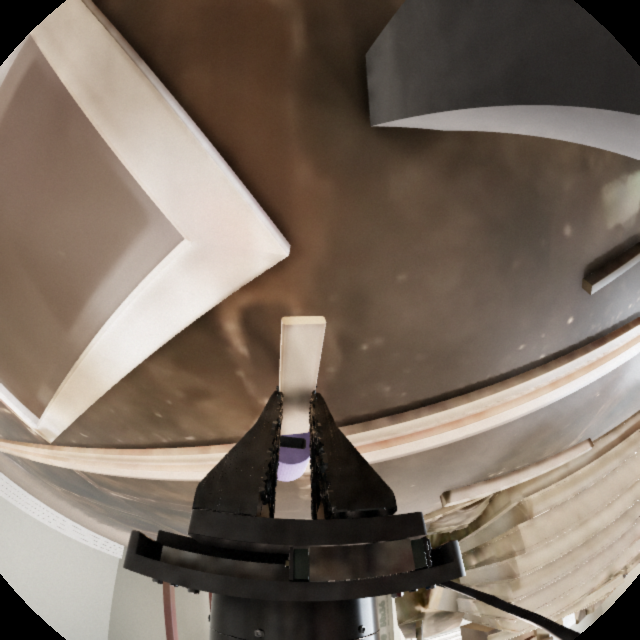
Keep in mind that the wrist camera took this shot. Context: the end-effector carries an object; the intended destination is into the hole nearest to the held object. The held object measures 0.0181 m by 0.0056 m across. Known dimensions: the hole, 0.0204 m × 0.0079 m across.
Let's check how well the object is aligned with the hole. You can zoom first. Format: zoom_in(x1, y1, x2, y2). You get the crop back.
zoom_in(230, 340, 380, 490)
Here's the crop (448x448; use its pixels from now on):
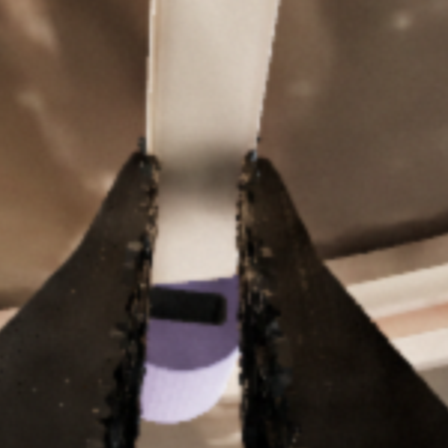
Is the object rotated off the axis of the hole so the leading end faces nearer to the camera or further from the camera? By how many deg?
0°
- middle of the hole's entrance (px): (178, 305)
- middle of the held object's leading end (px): (189, 269)
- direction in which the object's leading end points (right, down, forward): [-0.12, 0.82, 0.56]
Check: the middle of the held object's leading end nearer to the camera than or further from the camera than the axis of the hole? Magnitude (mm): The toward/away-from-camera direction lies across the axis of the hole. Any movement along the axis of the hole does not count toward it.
2.8 mm nearer
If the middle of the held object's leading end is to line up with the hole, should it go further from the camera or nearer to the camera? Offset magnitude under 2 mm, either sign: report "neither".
further
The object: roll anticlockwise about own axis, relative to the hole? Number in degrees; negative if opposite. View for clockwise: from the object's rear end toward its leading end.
11
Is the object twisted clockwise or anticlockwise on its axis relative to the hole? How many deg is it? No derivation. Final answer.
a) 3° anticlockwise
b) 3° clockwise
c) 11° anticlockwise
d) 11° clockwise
c
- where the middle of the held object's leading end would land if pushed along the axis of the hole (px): (177, 316)
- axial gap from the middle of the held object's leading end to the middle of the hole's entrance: 20.5 mm
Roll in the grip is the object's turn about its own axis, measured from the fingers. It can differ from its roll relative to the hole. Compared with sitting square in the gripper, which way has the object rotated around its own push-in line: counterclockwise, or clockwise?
It has rotated counterclockwise, by 11 degrees.
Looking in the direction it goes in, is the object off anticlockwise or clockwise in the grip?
anticlockwise
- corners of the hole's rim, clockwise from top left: (133, 284), (223, 295), (223, 325), (131, 315)
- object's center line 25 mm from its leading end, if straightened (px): (208, 198)
